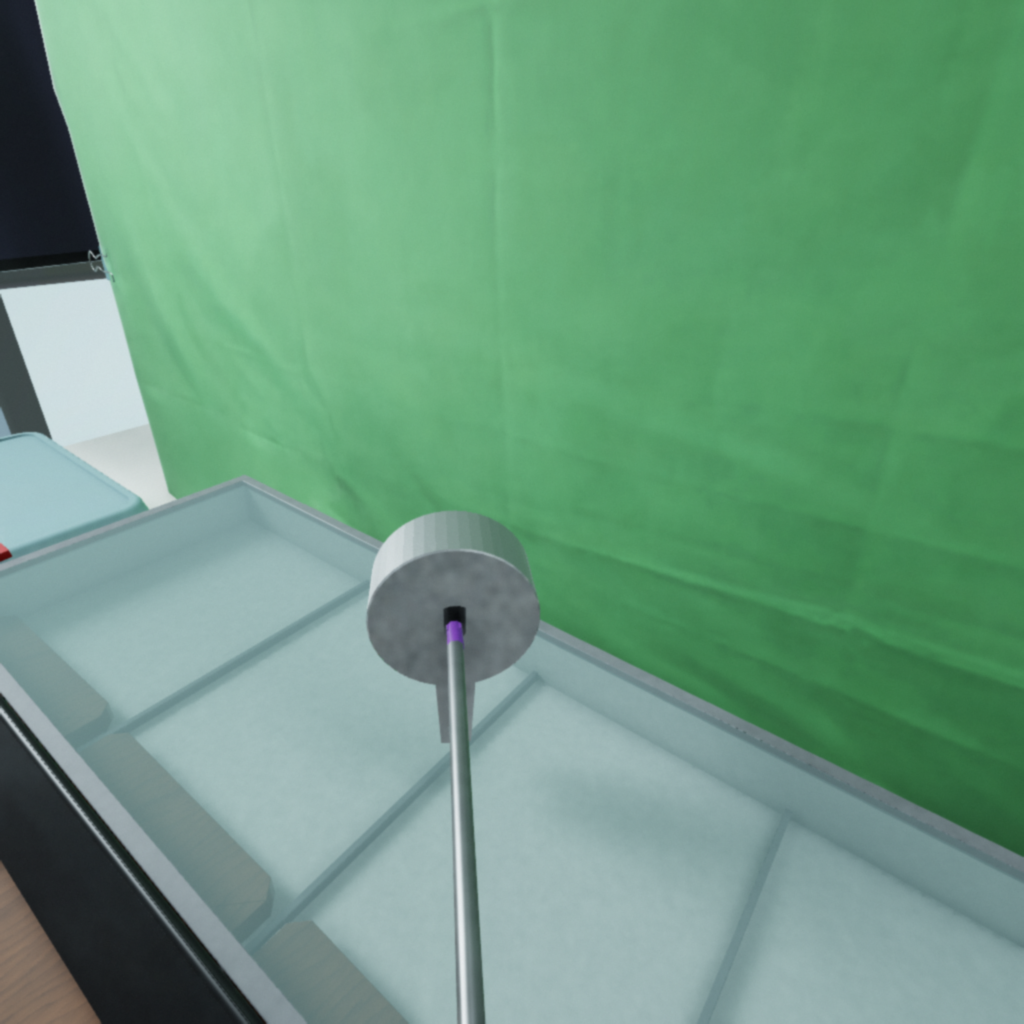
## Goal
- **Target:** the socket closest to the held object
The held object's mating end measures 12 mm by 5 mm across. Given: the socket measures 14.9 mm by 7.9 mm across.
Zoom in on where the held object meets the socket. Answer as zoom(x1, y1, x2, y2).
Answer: zoom(350, 540, 550, 740)
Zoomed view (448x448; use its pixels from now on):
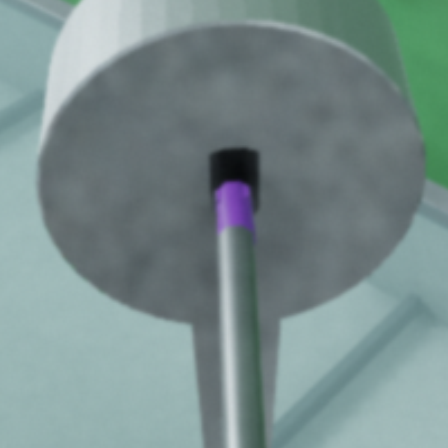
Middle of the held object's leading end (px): (236, 209)

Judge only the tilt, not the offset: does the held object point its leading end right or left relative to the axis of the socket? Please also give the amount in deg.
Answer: 0.6° right
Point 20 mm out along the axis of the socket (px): (240, 272)
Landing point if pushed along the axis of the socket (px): (233, 158)
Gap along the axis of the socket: 12 mm

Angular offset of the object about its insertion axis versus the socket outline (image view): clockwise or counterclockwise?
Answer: counterclockwise
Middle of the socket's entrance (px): (234, 185)
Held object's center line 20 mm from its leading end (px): (240, 304)
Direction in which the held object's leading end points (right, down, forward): [-0.11, -0.49, 0.86]

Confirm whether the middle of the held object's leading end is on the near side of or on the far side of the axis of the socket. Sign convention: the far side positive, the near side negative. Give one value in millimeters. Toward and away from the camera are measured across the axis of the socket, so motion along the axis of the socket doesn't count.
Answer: -5

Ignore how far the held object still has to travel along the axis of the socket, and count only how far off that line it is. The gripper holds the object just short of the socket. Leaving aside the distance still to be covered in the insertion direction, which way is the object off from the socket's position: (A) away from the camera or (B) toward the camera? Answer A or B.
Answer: B
